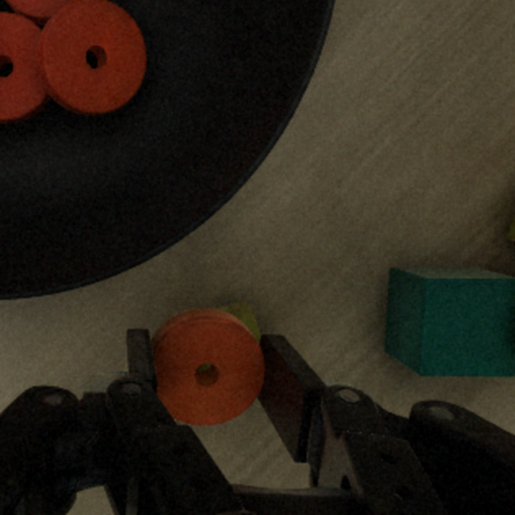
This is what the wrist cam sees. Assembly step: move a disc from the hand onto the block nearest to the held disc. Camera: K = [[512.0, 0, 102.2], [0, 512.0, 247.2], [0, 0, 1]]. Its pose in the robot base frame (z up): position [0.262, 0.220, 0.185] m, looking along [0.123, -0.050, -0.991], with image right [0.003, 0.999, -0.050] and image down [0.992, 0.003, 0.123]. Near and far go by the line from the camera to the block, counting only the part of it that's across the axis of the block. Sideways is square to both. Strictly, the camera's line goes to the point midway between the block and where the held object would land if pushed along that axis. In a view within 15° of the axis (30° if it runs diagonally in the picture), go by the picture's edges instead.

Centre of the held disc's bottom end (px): (200, 359)
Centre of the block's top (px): (222, 357)
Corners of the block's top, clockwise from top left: (168, 332), (251, 304), (277, 381), (194, 407)
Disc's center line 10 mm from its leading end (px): (206, 374)
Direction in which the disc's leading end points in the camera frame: [0.00, -0.23, 0.97]
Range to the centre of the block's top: 19.7 cm
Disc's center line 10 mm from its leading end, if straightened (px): (205, 370)
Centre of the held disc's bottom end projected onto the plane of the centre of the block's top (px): (193, 341)
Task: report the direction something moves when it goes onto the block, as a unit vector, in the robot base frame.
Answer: [0.00, 0.00, -1.00]
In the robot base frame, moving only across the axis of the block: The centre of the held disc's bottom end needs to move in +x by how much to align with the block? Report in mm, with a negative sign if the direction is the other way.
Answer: 5.7
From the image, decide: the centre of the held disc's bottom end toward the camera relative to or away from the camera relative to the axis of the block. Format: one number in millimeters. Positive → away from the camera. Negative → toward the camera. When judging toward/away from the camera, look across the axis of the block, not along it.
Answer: -9.8
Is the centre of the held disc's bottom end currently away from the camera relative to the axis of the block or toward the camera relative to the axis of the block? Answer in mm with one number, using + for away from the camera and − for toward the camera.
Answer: -9.8
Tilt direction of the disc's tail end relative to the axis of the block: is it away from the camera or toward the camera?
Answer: Away
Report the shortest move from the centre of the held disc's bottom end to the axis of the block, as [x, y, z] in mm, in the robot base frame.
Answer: [5.7, 10.8, 0.0]
